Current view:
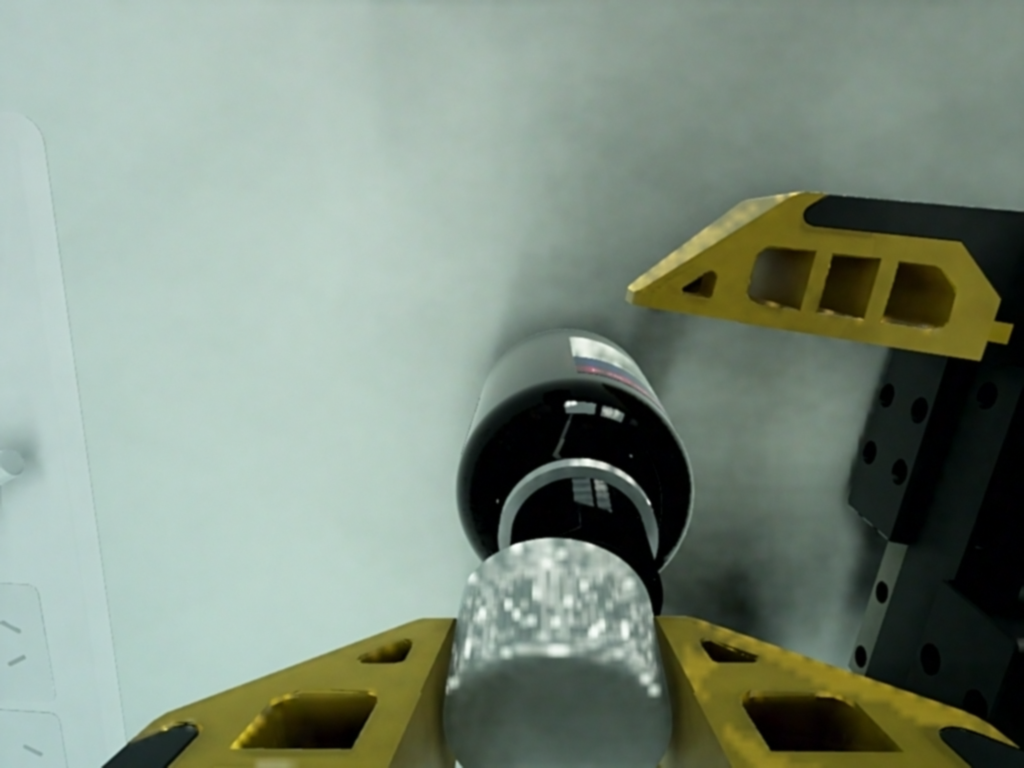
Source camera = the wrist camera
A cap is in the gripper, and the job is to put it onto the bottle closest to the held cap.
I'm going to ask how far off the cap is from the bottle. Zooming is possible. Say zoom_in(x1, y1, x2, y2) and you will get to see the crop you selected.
zoom_in(290, 418, 640, 768)
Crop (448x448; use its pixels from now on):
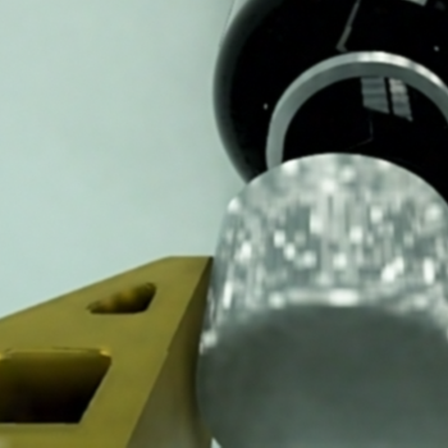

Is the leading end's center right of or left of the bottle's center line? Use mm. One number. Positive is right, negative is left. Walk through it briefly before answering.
Leading end at (338, 253), bottle at (375, 230)
Gap along the axis ≈ 3.7 mm
Pushed straight on, it lands at (337, 234)
Its miss has a component of 38.2 px left
Scale that way ≈ 8.68 px/mm
Offset = 38.2 / 8.68 = 4.4 mm
Answer: -4.4

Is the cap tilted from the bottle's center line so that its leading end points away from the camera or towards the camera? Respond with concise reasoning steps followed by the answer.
Leading end at (338, 253)
10 mm back along its center line: (339, 324)
If it were straight, that would be at (339, 311)
The difference has a component of 13.7 px away from the camera
At about 8.57 px/mm, that's 13.7 / 8.57 = 1.6 mm
Its rear end leans asin(1.6 / 10) = 9° that way, so its leading end points towards the camera
Answer: Towards

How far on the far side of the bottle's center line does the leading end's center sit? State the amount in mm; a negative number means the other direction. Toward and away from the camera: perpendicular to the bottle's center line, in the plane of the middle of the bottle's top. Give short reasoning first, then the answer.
Leading end at (338, 253), bottle at (375, 230)
Gap along the axis ≈ 3.7 mm
Pushed straight on, it lands at (337, 234)
Its miss has a component of 2.6 px away from the camera
Scale that way ≈ 7.68 px/mm
Offset = 2.6 / 7.68 = 0.3 mm
Answer: 0.3

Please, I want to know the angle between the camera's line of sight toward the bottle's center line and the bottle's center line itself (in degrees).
32°

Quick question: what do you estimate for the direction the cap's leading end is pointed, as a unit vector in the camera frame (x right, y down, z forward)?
[0.04, -0.41, 0.91]

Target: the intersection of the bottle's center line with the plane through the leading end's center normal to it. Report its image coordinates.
(377, 249)
